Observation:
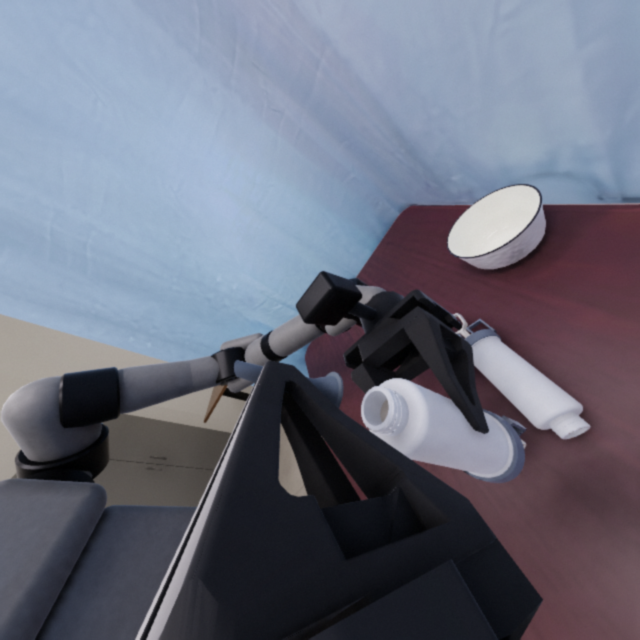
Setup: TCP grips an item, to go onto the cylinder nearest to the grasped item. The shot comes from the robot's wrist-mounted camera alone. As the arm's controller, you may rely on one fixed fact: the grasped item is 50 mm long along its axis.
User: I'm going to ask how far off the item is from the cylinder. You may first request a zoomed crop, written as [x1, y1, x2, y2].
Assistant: [180, 260, 410, 490]
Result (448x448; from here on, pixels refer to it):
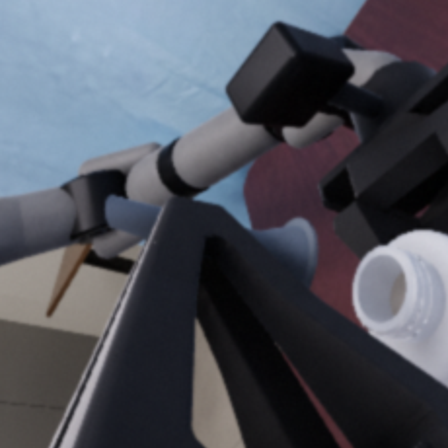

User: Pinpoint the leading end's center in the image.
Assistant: (292, 261)

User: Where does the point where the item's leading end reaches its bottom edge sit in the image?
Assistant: (281, 307)

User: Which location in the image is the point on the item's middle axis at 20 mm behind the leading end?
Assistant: (224, 242)

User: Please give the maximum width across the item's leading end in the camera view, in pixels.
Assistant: 91

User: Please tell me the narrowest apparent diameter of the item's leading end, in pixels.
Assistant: 44

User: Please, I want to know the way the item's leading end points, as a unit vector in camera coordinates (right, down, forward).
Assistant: [0.86, 0.36, 0.37]

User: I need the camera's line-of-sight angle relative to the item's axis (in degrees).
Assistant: 59

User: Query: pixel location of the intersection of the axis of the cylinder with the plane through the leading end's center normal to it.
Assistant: (293, 259)

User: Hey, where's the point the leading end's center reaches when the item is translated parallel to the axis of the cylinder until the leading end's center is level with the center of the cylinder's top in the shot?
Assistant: (379, 289)

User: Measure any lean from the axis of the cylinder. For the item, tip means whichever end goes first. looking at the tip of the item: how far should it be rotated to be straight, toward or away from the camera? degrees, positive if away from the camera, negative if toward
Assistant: +4°

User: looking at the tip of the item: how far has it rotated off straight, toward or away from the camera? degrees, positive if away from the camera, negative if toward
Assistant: -4°
